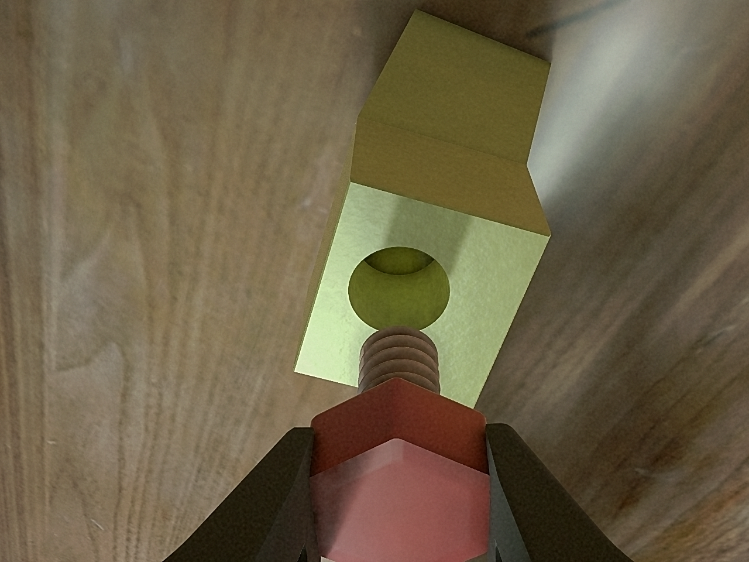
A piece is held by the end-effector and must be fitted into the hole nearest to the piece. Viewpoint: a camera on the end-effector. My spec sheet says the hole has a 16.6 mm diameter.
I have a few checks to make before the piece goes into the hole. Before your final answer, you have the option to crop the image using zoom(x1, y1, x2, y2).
zoom(240, 132, 670, 562)
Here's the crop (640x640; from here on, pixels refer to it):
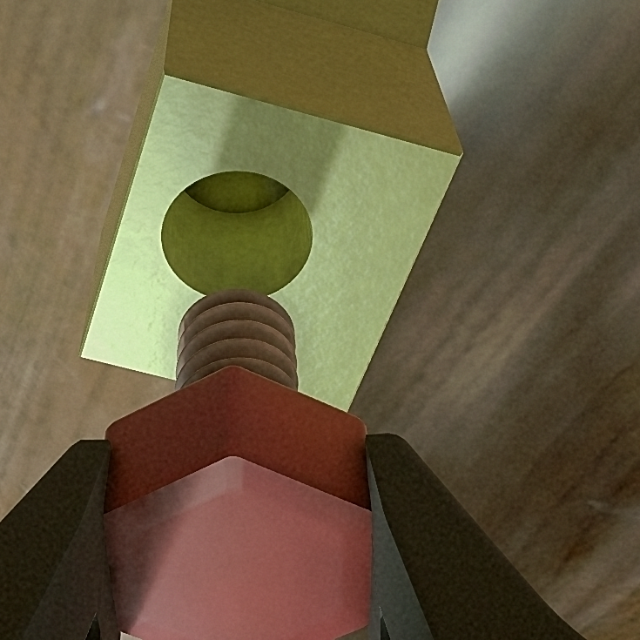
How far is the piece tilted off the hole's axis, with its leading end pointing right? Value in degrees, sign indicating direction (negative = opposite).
-0.1
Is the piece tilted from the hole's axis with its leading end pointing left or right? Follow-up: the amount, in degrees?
Left, 0.1°
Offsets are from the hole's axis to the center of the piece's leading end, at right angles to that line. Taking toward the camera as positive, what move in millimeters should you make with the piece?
5.5 mm
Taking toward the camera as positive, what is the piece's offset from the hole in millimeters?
-5.5 mm
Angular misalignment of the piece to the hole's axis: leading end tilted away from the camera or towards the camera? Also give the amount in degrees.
Towards, 1.3°
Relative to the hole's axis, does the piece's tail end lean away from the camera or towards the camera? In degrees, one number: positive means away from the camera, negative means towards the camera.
1.3
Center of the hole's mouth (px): [236, 238]
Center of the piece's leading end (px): [236, 331]
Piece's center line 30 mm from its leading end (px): [237, 544]
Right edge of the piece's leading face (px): [294, 331]
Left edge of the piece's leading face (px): [178, 331]
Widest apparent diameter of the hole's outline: 152 px
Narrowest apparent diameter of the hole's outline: 130 px
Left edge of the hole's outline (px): [161, 238]
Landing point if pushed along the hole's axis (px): [236, 280]
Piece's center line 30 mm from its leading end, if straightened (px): [236, 538]
